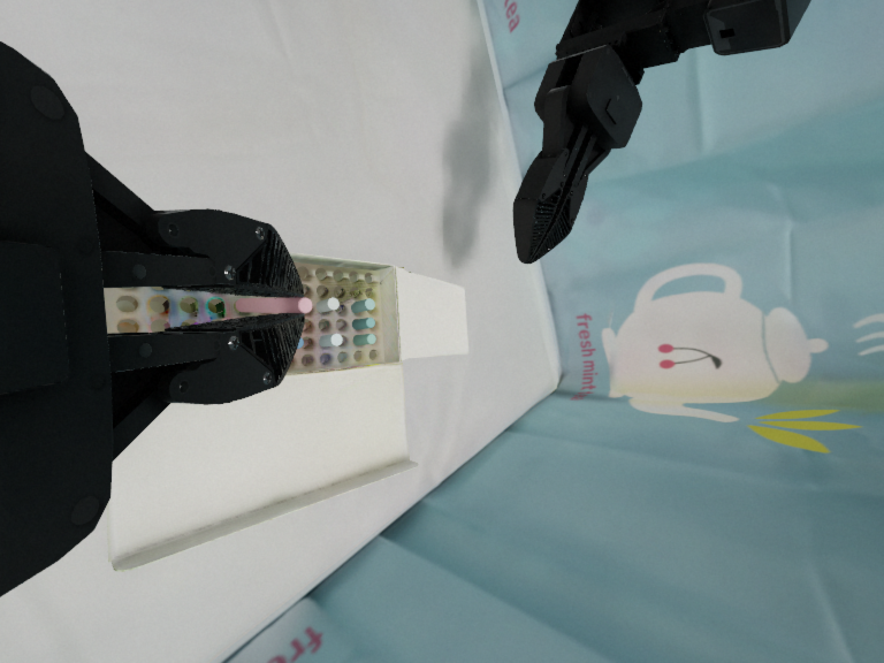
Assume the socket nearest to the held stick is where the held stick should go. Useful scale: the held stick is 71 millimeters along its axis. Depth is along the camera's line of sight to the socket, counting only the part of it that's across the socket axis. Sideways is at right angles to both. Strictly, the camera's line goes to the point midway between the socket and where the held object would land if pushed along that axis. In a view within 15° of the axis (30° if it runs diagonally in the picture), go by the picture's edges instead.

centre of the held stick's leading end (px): [242, 305]
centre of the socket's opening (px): [241, 306]
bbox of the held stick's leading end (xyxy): [235, 298, 250, 312]
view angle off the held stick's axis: 23°
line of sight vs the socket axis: 17°
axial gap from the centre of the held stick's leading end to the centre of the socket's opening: 0.005 m
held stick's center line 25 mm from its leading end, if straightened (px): [256, 300]
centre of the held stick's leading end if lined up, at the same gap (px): [243, 305]
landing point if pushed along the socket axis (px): [240, 306]
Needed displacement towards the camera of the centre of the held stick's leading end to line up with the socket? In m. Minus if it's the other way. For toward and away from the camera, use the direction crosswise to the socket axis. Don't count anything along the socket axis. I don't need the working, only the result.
0.000
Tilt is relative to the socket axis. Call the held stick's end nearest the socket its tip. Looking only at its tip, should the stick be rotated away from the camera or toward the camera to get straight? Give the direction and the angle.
Away from the camera, 4°
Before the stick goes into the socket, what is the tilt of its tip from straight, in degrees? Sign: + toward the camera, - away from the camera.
+4°
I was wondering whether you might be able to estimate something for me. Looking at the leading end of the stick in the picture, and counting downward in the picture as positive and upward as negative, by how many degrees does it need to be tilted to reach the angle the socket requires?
+9°
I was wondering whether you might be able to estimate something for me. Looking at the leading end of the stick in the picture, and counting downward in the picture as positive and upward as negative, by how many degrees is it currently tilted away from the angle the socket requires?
-9°
